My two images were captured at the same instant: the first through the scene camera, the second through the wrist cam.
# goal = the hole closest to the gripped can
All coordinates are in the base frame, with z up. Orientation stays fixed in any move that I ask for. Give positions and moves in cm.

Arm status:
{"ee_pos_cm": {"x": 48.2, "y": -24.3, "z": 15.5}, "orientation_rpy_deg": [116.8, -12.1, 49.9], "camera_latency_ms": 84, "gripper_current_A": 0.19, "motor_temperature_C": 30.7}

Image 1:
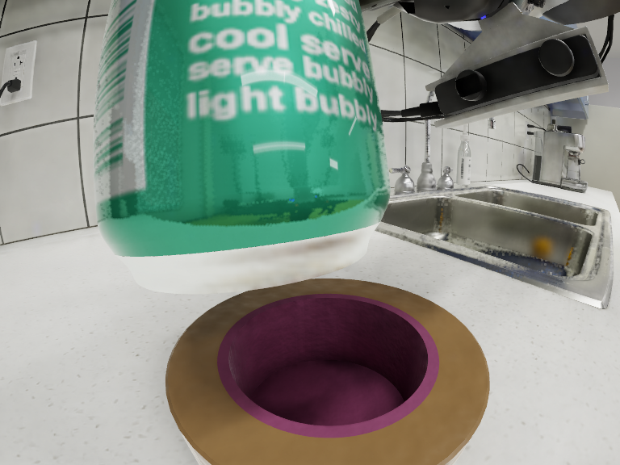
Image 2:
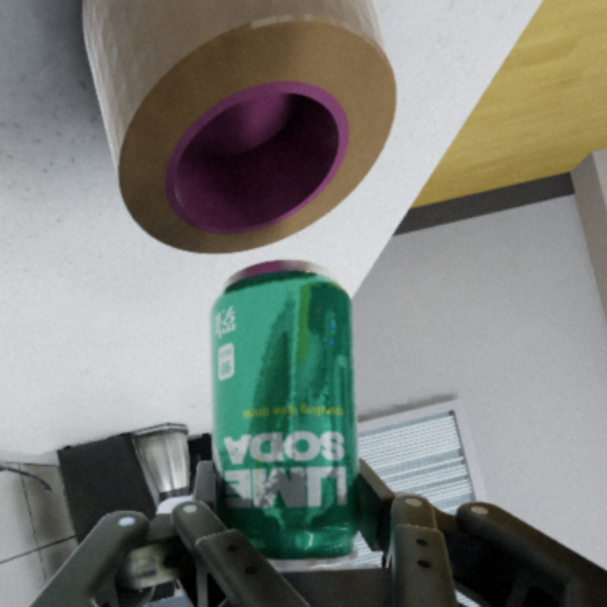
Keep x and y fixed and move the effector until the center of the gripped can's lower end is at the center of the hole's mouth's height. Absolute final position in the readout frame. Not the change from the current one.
{"x": 48.2, "y": -24.3, "z": 12.2}
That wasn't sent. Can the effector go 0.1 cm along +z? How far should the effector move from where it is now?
{"x": 0.0, "y": 0.0, "z": 0.1}
